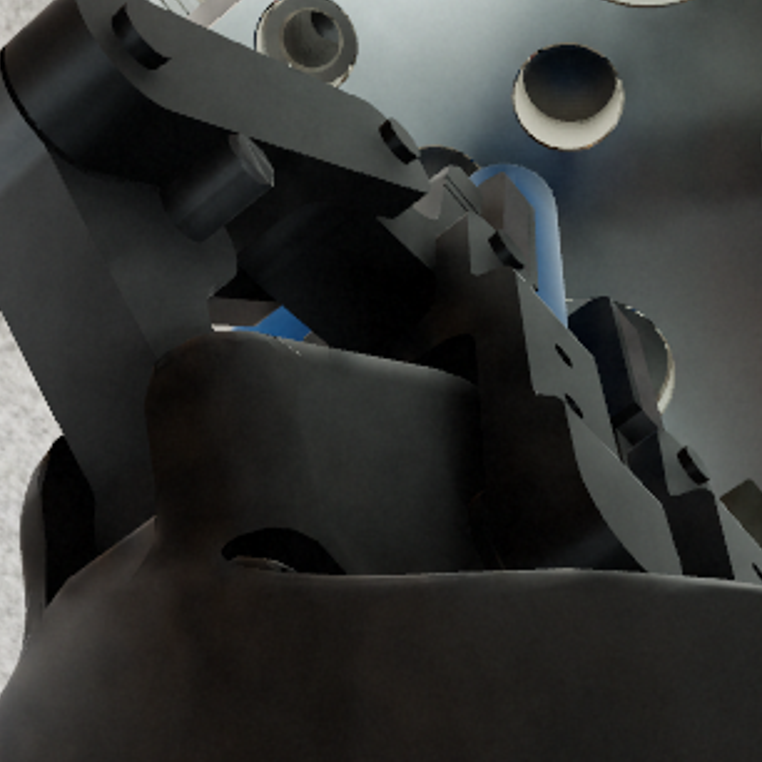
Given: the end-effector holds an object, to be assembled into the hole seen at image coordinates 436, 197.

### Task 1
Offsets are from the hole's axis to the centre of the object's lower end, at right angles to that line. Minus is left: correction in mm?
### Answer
-12 mm
